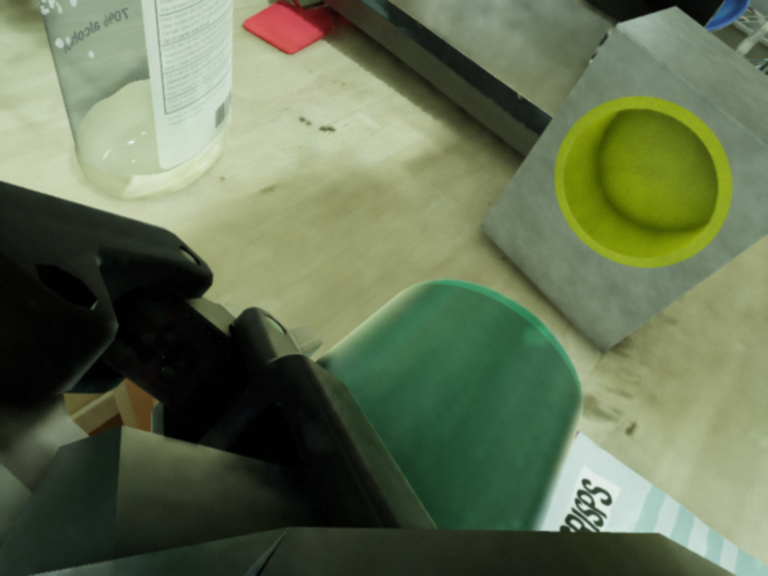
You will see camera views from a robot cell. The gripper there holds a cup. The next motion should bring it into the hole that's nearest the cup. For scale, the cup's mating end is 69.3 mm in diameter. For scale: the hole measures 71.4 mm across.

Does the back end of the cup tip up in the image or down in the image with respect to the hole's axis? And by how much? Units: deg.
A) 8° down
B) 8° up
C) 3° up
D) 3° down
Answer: D
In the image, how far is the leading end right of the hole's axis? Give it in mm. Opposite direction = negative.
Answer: 21.5
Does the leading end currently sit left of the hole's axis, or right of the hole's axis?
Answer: Right
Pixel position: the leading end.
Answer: (477, 366)
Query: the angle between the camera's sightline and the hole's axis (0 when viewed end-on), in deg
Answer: 31°
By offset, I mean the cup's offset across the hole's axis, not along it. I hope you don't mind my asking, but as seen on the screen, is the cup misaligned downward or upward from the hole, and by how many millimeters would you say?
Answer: Downward, 2.4 mm
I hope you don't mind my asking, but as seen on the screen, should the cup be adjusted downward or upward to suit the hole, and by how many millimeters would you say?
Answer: Upward, 2.4 mm
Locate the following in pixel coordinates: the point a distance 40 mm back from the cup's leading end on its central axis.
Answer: (405, 465)
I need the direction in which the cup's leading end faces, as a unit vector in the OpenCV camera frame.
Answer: [0.56, -0.54, 0.63]
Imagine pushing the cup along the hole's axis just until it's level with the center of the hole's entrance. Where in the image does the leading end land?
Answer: (677, 207)
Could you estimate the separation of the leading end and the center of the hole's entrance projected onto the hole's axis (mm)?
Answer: 141.9 mm
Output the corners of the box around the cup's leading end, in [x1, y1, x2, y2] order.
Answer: [390, 276, 584, 445]
